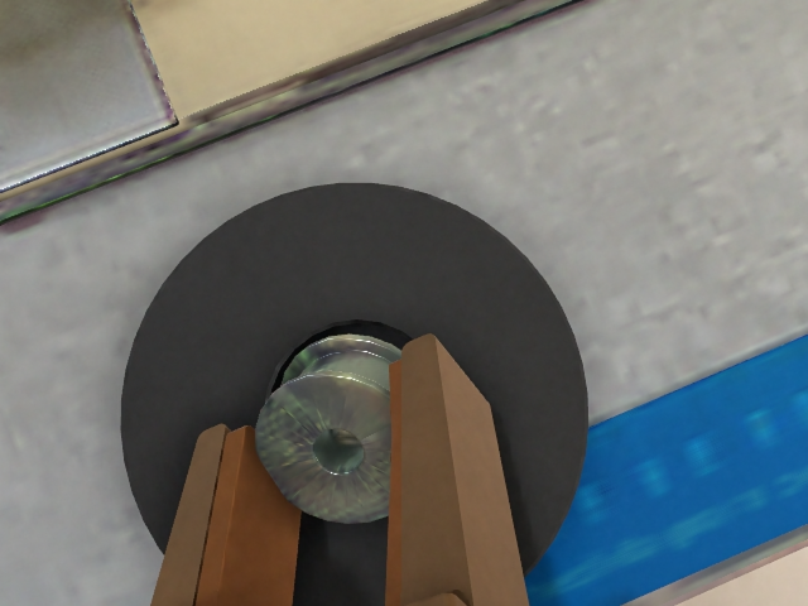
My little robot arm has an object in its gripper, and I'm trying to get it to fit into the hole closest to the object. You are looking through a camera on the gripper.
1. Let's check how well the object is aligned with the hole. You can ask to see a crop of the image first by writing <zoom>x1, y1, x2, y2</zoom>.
<zoom>180, 220, 510, 550</zoom>
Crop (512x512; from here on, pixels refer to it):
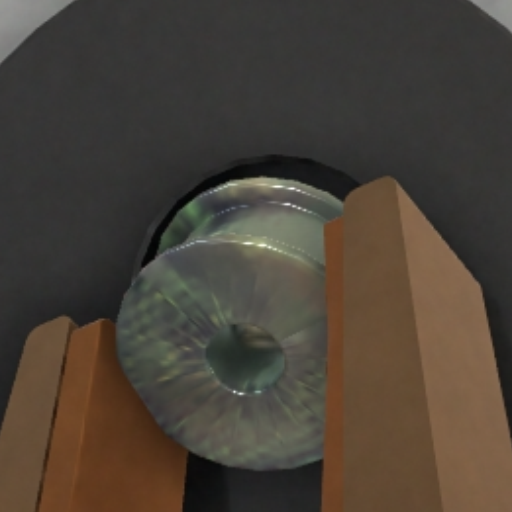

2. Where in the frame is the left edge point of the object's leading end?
(155,275)

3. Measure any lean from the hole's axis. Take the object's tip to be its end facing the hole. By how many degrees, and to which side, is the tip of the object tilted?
13° to the right

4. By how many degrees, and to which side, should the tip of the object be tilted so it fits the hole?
13° to the left

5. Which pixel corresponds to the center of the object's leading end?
(276,289)

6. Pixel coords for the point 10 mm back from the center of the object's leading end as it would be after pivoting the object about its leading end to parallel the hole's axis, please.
(276,289)

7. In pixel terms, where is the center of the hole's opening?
(274,297)

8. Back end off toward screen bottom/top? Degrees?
Toward screen bottom, 29°

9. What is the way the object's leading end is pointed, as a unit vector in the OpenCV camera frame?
[0.18, -0.40, 0.90]

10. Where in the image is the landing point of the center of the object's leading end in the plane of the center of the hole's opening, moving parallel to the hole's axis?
(276,289)

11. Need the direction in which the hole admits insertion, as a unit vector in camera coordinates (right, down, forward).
[-0.05, 0.11, 0.99]

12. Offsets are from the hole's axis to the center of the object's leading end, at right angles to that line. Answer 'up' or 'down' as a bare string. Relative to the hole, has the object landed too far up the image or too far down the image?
up

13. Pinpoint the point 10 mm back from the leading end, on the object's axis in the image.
(247,354)

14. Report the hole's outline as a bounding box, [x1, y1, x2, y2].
[129, 154, 418, 443]

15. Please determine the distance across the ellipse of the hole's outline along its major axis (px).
290 px

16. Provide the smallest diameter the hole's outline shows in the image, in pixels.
286 px
